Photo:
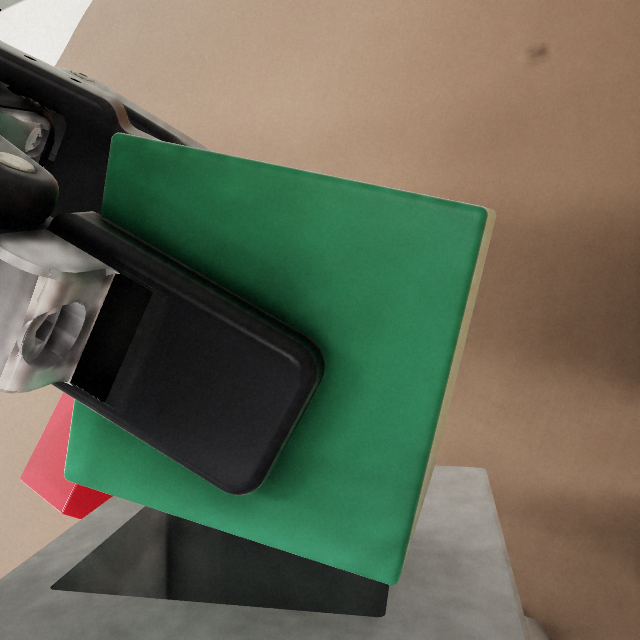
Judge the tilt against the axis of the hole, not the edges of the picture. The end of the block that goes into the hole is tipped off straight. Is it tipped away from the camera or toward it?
away
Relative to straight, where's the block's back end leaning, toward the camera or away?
It's leaning toward the camera.
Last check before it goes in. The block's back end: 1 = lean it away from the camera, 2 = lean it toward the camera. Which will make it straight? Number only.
1
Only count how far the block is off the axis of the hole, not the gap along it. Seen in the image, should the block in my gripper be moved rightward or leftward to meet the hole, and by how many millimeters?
Leftward, 3.9 mm
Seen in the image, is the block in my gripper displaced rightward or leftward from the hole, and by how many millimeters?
Rightward, 3.9 mm
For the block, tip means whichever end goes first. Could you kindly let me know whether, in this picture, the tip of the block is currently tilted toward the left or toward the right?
The tip is tilted toward the left.
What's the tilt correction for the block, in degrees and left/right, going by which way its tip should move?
10° right
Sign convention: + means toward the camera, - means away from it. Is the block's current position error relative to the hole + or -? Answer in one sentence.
The error is +.
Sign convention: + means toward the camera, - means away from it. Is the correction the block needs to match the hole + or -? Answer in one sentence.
The correction is -.
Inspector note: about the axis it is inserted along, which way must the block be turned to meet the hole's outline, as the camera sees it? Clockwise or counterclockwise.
counterclockwise
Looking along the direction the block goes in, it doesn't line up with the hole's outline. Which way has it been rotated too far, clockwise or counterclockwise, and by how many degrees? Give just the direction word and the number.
clockwise 5
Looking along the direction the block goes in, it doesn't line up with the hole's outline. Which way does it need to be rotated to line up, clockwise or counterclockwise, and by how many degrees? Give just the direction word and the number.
counterclockwise 5
